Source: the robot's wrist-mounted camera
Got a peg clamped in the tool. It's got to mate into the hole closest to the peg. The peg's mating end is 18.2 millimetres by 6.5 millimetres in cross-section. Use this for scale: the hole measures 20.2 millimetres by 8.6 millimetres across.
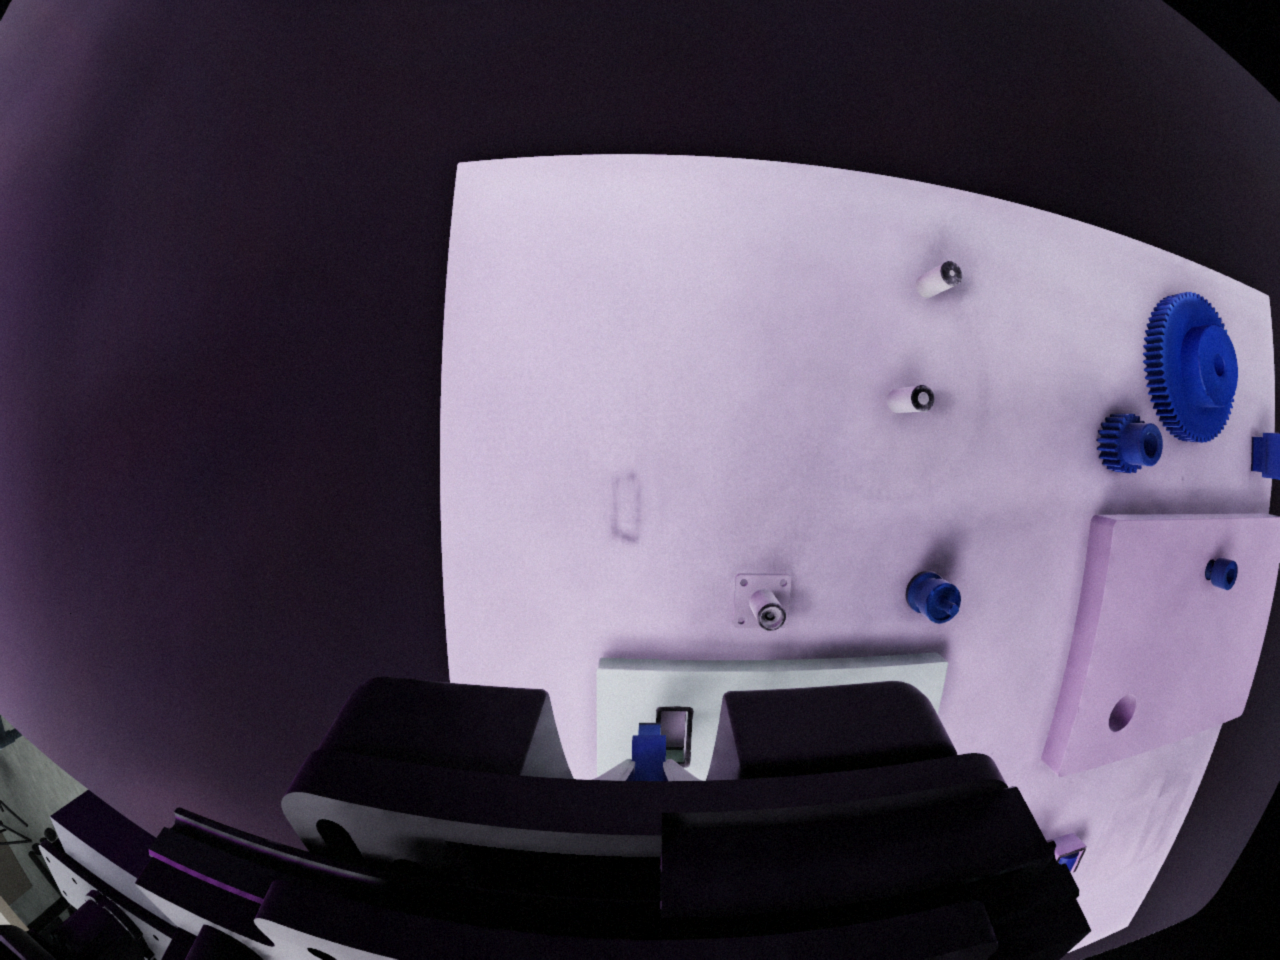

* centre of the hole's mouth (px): (673, 738)
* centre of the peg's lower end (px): (650, 747)
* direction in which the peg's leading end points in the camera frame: [0.03, -0.16, 0.99]
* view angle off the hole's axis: 31 degrees
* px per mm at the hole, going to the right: 3.1
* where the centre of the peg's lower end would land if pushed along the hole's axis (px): (650, 731)
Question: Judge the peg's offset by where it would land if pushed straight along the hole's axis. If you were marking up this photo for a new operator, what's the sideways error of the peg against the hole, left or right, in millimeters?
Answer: Left, 7.2 mm
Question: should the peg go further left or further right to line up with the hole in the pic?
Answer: further right
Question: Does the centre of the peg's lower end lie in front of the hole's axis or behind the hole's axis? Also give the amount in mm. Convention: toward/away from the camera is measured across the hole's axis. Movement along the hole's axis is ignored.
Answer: in front, 2.8 mm
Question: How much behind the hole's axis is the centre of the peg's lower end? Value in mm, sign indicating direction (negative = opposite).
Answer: -2.8
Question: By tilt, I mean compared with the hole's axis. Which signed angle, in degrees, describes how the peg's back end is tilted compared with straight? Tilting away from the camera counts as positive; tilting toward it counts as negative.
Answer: +4°
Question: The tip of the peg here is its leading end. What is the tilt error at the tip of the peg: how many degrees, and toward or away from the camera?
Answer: 4° toward the camera
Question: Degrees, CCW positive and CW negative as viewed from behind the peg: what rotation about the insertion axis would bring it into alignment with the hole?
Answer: -2°
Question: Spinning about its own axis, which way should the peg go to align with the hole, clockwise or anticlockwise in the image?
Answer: It should go clockwise.
